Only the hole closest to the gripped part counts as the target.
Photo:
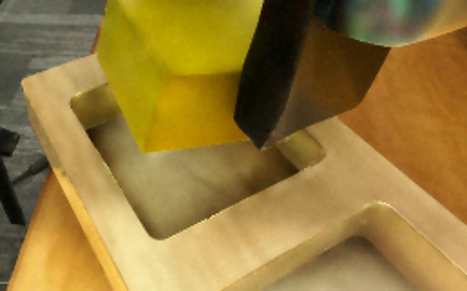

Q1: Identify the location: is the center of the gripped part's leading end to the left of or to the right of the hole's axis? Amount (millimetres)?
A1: right, 0.4 mm
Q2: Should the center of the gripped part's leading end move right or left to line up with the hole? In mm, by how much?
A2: left, 0.4 mm
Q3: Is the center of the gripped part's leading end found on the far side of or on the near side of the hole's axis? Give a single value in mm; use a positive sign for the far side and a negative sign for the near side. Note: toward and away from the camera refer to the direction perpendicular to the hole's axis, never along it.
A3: 1.9
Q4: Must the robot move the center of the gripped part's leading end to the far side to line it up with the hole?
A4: no
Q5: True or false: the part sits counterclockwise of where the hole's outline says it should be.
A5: False.
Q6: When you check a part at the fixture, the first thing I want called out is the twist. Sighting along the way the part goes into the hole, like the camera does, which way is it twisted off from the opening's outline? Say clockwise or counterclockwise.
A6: clockwise
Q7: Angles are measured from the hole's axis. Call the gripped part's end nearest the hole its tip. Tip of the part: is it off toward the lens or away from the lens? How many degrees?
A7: Toward the lens, 8°
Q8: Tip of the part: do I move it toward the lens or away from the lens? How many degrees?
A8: Away from the lens, 8°
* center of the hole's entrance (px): [189, 125]
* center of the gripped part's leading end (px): [192, 94]
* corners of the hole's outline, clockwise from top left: [65, 100], [213, 44], [332, 154], [154, 246]
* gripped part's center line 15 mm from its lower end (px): [215, 28]
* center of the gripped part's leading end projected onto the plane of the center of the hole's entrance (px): [191, 119]
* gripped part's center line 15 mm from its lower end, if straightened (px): [196, 32]
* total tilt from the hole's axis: 15°
